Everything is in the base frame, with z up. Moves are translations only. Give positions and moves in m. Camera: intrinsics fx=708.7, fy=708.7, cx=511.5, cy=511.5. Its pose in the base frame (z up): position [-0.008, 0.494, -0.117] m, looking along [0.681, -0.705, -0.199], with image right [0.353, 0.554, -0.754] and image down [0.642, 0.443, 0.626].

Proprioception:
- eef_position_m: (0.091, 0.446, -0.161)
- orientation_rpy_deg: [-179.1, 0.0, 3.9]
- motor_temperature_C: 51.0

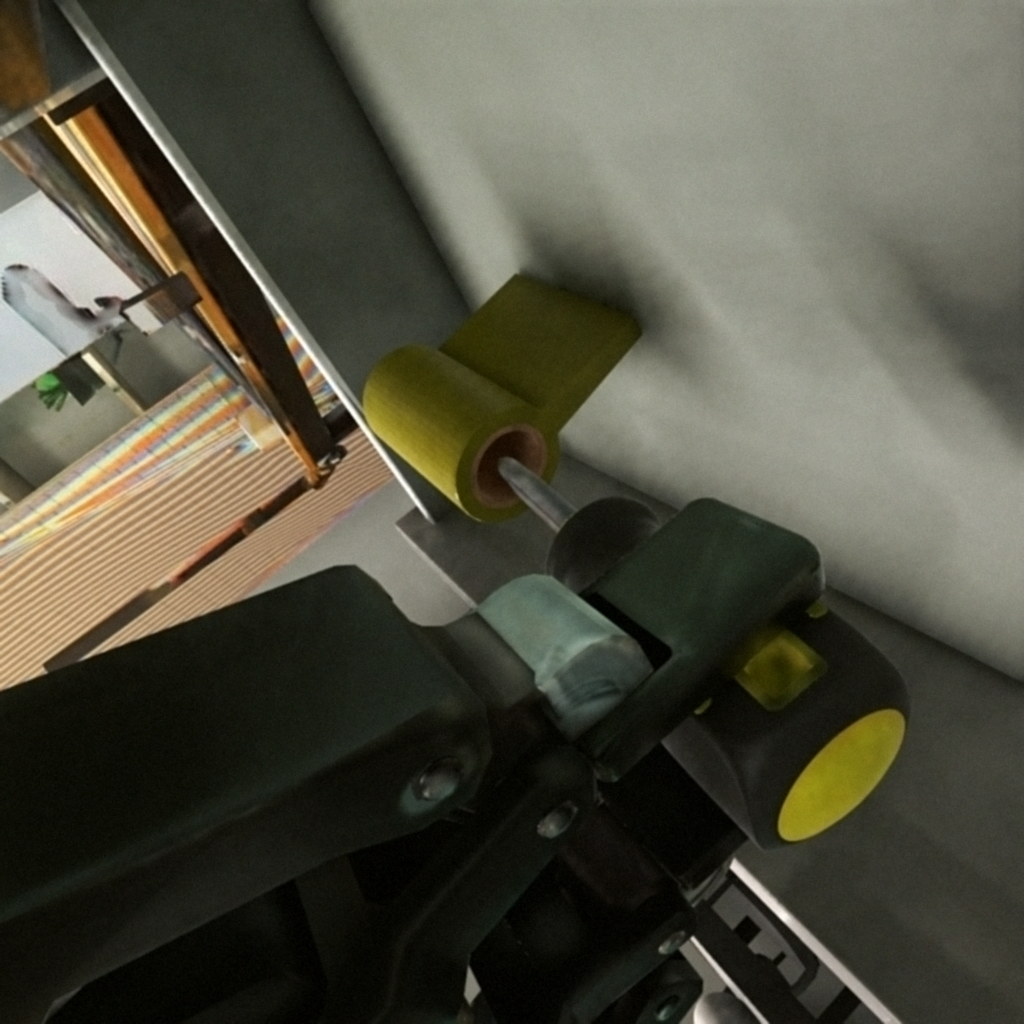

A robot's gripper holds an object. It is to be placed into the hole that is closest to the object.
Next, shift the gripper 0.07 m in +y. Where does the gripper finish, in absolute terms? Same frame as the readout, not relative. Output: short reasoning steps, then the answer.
Now at (0.091, 0.446, -0.161)
Move by (0.000, 0.070, 0.000)
x: 0.091 + 0.000 = 0.091
y: 0.446 + 0.070 = 0.516
z: -0.161 + 0.000 = -0.161
Answer: (0.091, 0.516, -0.161)
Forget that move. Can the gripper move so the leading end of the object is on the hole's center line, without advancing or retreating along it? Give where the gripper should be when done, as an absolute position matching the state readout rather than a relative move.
(0.102, 0.446, -0.165)
